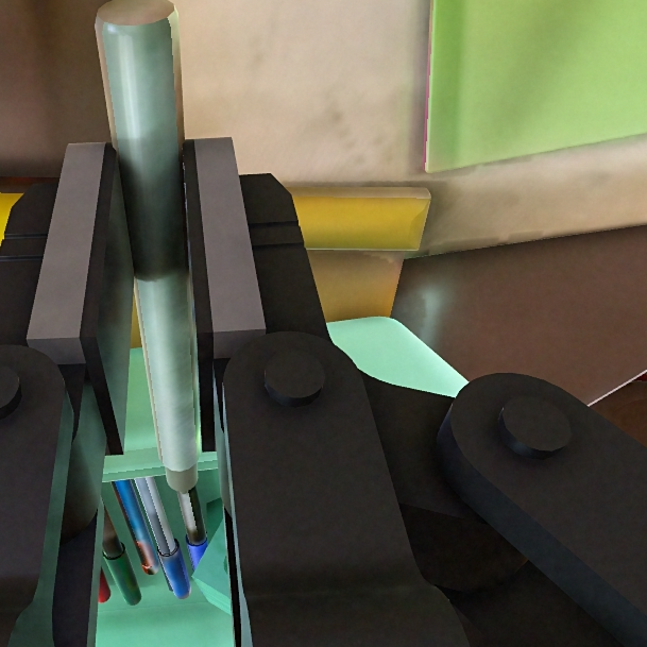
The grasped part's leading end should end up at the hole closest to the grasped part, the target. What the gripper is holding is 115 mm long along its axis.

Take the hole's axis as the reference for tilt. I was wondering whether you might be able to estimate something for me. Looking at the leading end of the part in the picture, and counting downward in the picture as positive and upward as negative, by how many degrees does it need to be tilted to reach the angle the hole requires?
-7°
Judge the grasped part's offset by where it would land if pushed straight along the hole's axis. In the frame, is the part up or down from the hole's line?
It's down from the line in the frame.
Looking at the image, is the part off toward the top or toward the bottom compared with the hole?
It's off toward the bottom of the image.
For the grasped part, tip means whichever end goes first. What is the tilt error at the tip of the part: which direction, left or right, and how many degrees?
Left, 7°
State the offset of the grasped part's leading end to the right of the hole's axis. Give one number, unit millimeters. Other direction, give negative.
-5.0
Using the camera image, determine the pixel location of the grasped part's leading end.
[183, 491]
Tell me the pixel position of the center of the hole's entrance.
[237, 563]
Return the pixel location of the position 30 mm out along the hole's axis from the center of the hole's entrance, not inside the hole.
[228, 540]
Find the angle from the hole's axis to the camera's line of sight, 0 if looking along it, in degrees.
15
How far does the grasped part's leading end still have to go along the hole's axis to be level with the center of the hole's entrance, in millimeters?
Hard to tell from nearly end-on: roughly 80 to 105 mm. A look from the side would settle it.
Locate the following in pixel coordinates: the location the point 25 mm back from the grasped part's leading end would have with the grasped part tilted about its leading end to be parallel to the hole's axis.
[164, 452]
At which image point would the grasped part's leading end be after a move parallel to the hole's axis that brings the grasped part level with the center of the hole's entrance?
[224, 574]
